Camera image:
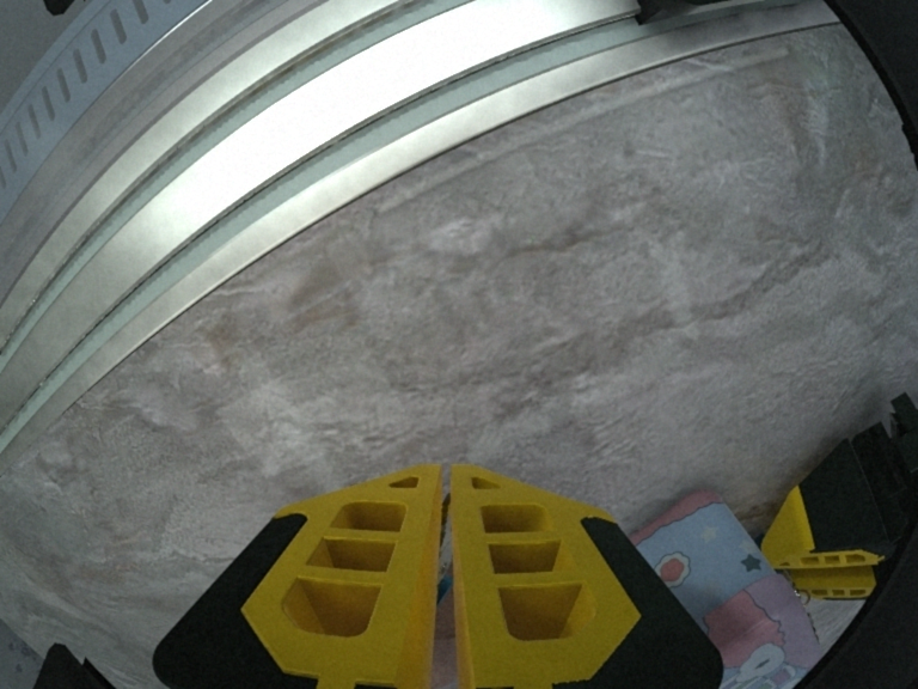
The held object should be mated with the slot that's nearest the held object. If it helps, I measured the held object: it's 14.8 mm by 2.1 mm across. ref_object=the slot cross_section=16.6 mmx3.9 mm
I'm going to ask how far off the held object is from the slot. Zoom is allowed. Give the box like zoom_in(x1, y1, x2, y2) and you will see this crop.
zoom_in(310, 440, 540, 670)
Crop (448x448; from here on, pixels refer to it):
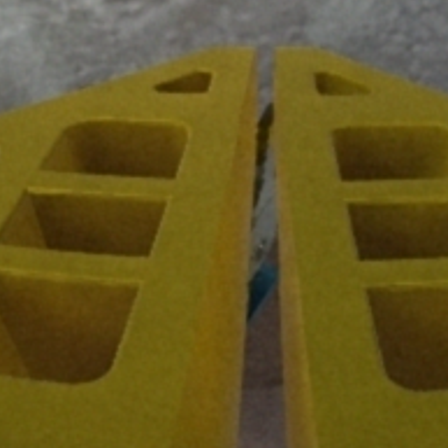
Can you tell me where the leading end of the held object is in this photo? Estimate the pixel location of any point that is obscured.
[250, 268]
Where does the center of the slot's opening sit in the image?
[242, 308]
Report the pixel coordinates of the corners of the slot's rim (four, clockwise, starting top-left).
[255, 268], [277, 278], [228, 350], [205, 339]
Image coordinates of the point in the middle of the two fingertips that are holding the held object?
[265, 82]
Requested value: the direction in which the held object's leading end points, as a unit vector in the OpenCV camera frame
[-0.11, 0.92, 0.37]
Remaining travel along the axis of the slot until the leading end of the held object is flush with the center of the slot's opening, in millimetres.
14 mm
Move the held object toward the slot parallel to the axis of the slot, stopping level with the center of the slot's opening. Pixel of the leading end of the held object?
[241, 323]
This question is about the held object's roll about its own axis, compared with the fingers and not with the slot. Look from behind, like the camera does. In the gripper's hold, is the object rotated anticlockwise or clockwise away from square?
It's rotated clockwise by 25 degrees.
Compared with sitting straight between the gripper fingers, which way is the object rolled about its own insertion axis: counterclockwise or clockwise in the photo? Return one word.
clockwise
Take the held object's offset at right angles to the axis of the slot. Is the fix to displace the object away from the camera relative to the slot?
Yes
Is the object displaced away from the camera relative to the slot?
No
